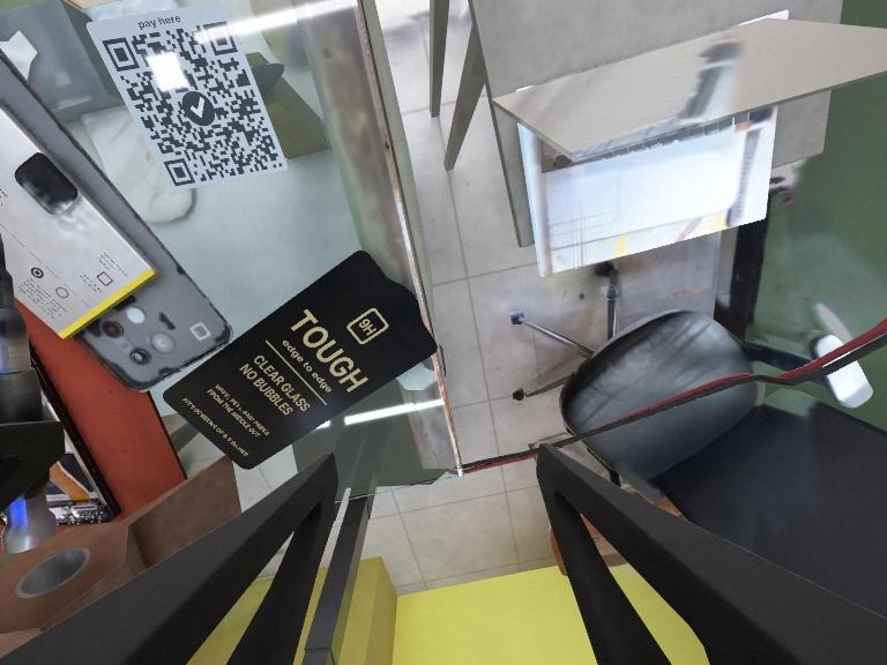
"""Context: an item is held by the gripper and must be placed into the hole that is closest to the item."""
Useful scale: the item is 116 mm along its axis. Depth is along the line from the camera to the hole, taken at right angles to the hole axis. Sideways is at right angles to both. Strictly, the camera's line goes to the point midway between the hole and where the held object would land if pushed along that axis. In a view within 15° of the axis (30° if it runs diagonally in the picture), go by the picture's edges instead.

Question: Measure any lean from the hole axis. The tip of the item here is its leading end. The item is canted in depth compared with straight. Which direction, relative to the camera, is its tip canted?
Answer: Toward the camera

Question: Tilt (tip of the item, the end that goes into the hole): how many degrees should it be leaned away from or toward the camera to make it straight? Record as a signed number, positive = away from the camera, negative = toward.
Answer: 4.4°

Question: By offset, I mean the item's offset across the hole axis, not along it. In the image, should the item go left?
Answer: No

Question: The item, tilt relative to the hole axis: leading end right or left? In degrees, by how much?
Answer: 9.7° left

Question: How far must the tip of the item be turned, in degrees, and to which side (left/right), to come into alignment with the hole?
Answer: 9.7 degrees, right

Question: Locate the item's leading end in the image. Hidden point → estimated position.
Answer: x=31, y=540

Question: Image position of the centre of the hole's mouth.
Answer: x=55, y=570

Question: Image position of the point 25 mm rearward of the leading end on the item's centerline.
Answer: x=24, y=481

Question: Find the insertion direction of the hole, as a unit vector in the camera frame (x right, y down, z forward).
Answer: [-0.09, 0.94, 0.32]

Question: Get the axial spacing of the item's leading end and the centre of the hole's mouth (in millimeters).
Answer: 21.1

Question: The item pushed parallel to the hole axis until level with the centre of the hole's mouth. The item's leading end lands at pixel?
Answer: x=50, y=576

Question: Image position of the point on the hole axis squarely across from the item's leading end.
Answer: x=36, y=534

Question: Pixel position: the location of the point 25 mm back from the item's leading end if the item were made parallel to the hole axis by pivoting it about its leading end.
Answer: x=4, y=490
